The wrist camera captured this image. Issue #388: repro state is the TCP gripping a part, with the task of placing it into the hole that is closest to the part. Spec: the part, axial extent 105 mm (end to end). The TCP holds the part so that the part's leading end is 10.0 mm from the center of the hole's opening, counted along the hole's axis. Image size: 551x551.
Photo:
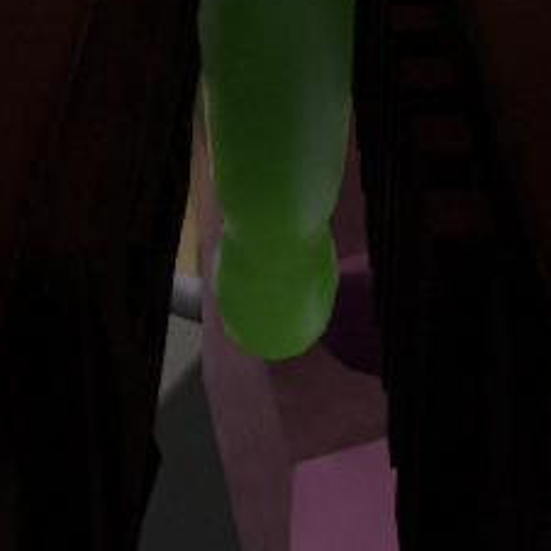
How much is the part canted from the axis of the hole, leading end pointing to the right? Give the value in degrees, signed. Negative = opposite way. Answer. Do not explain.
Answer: 1

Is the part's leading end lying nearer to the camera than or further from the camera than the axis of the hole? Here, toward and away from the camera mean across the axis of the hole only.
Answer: Nearer

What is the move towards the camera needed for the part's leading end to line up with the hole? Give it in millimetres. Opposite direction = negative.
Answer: -8

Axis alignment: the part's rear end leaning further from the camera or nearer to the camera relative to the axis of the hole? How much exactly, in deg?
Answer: 0°
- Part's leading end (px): (274, 312)
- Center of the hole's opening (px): (378, 311)
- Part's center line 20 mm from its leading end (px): (277, 140)
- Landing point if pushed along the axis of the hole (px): (272, 385)
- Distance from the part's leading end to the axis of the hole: 12 mm
